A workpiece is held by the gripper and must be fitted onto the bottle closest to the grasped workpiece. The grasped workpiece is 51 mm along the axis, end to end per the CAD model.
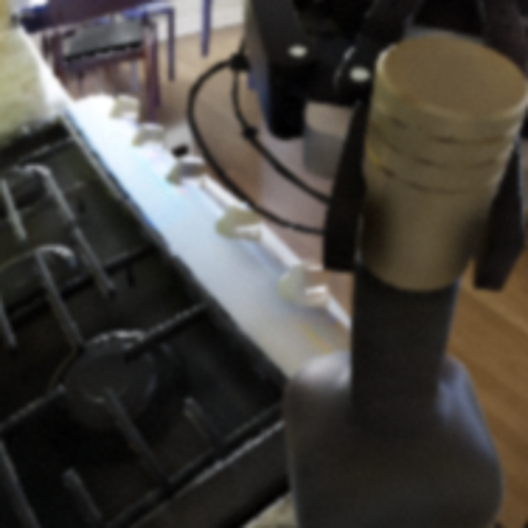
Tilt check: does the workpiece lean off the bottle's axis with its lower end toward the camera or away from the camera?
away
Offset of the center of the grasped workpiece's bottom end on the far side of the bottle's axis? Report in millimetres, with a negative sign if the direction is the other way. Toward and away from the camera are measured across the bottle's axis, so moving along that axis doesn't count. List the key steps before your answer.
Lower end at (414, 244), bottle at (409, 259)
Gap along the axis ≈ 4.7 mm
Pushed straight on, it lands at (412, 258)
Its miss has a component of 1.4 px away from the camera
Scale that way ≈ 2.38 px/mm
Offset = 1.4 / 2.38 = 0.6 mm
Answer: 0.6
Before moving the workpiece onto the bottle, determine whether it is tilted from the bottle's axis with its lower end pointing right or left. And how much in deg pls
left, 2°
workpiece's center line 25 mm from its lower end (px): (431, 170)
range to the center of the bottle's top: 14.7 cm
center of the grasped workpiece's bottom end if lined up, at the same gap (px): (411, 245)
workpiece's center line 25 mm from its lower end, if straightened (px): (428, 158)
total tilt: 11°
